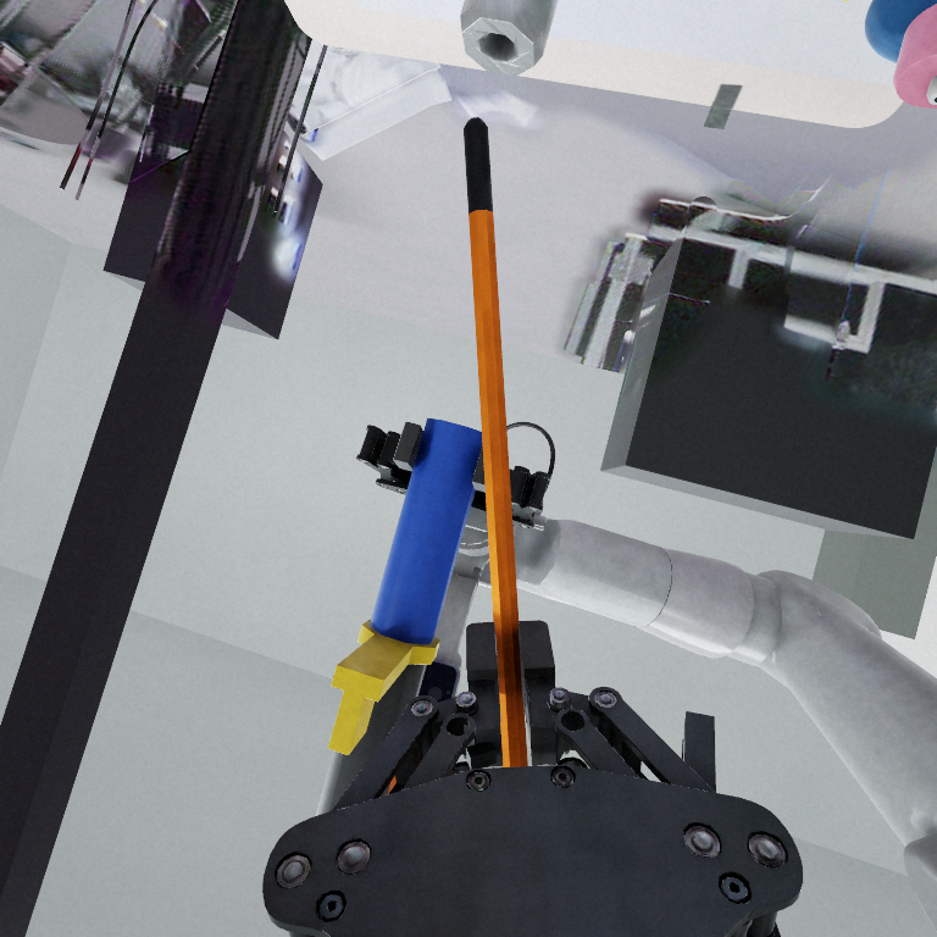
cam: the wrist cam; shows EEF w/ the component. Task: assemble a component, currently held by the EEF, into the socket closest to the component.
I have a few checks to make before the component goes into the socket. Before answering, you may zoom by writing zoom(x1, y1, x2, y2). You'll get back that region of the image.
zoom(390, 10, 610, 230)
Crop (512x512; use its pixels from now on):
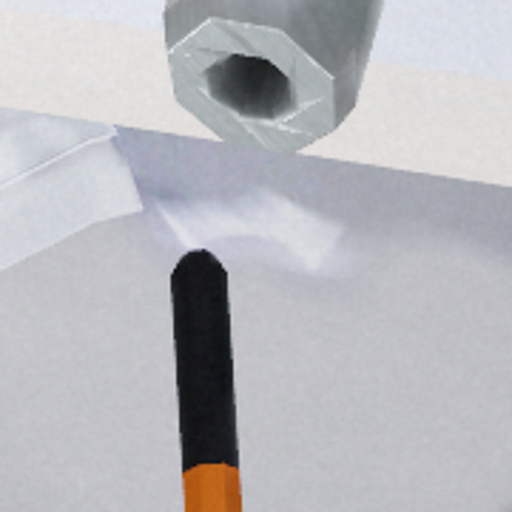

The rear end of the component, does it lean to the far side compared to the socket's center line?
No

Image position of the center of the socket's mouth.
(252, 91)

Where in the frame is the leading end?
(197, 258)

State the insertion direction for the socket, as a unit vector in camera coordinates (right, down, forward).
[0.27, -0.96, 0.03]

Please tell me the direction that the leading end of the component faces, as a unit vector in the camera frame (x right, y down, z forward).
[-0.06, -1.00, 0.04]

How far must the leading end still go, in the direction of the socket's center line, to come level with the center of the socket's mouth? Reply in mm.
22.0 mm

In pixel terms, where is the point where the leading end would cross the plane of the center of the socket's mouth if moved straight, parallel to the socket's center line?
(245, 90)

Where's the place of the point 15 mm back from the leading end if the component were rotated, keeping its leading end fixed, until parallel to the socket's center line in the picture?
(164, 373)
